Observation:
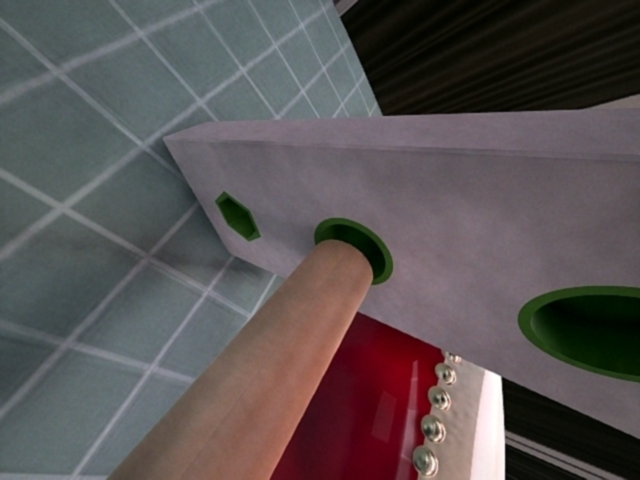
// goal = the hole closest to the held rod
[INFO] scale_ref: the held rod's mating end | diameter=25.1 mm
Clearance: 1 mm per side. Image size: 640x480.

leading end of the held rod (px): [345, 261]
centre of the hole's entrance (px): [350, 254]
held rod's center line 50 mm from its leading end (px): [252, 393]
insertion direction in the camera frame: [0.54, -0.61, 0.58]
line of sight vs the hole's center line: 52.3 degrees
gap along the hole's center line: 1.5 mm
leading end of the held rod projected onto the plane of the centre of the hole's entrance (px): [346, 259]
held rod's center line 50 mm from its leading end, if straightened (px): [251, 392]
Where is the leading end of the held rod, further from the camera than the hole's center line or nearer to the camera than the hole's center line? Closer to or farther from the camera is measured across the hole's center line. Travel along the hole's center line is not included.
further
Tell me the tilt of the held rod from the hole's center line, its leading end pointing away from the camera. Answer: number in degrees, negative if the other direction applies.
0.8
